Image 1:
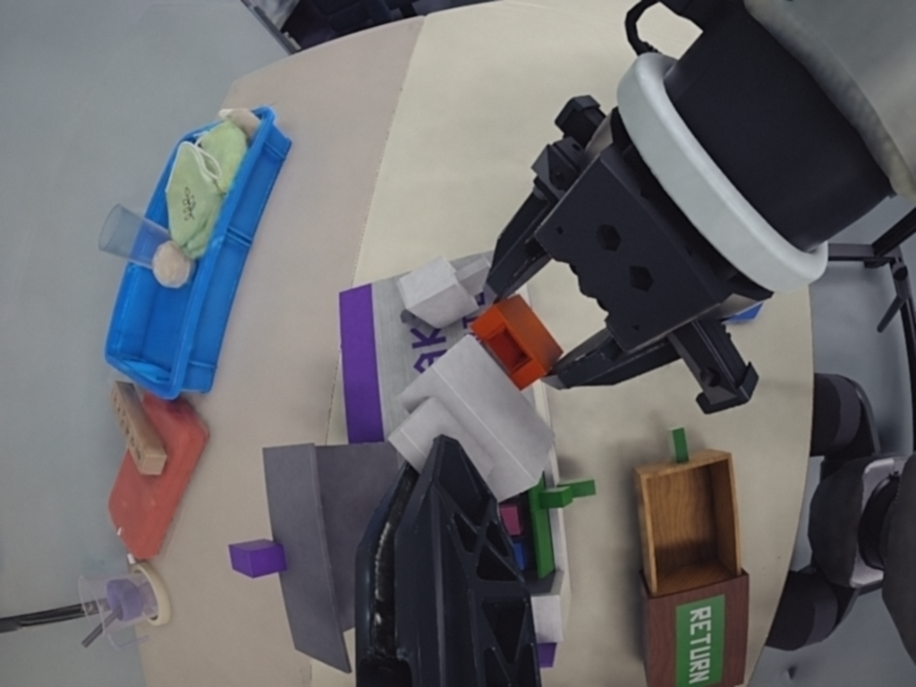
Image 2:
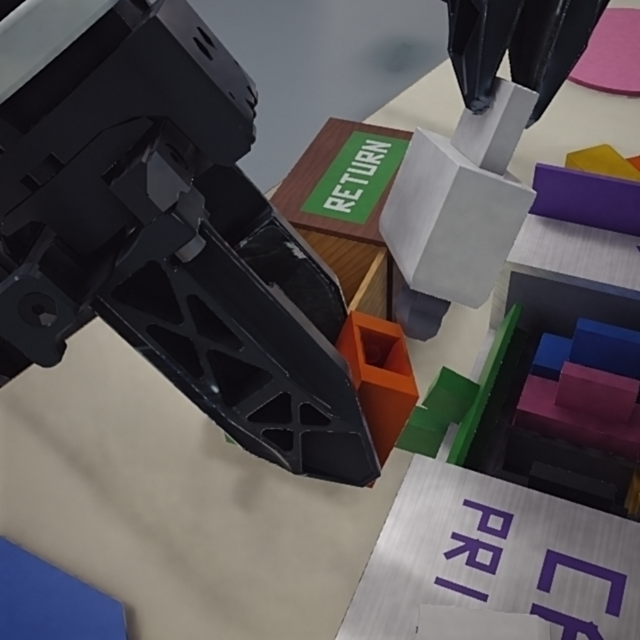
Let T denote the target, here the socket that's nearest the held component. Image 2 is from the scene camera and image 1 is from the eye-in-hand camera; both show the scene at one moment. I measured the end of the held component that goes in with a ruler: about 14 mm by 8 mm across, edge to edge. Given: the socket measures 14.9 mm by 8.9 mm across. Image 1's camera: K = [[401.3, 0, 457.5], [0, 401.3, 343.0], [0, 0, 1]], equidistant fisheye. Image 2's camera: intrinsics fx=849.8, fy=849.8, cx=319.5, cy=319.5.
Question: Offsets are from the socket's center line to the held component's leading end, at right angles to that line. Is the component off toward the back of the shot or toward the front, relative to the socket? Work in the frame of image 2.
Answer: Toward the back
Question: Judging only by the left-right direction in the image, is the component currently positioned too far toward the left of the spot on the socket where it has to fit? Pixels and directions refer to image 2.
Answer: No
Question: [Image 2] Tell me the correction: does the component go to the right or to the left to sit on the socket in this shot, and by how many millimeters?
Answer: To the left, 3.6 millimeters
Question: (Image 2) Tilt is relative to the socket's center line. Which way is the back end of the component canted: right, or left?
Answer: It's canted left.
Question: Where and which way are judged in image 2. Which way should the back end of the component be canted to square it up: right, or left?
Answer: It should be canted right.
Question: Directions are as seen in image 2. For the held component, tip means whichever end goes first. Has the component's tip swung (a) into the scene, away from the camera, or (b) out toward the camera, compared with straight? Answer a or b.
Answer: b
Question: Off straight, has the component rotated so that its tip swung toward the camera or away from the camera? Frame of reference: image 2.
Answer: Toward the camera
